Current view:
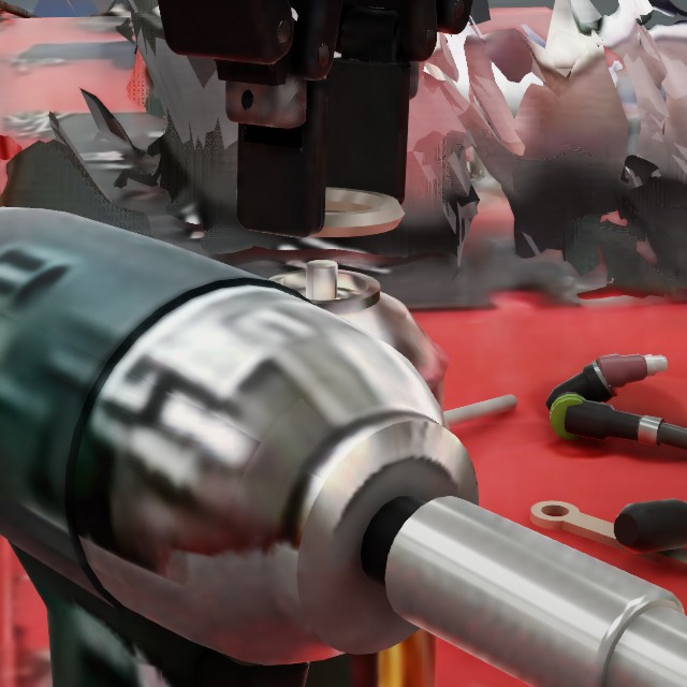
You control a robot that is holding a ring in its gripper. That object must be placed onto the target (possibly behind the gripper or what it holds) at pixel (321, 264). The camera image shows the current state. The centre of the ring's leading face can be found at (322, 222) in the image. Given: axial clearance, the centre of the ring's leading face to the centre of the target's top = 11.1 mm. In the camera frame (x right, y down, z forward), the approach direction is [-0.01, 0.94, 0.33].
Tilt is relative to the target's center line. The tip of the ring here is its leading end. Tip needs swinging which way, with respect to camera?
Away from the camera.
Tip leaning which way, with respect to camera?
Toward the camera.
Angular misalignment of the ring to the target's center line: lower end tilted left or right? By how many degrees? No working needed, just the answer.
Left, 1°
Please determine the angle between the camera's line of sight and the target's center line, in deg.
73°
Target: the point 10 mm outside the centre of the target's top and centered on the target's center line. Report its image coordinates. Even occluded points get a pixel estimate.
(322, 226)
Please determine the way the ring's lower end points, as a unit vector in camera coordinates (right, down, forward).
[-0.02, 0.97, 0.26]
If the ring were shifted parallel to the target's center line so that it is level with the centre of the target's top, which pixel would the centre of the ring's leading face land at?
(322, 263)
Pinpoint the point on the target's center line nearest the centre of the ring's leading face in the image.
(322, 222)
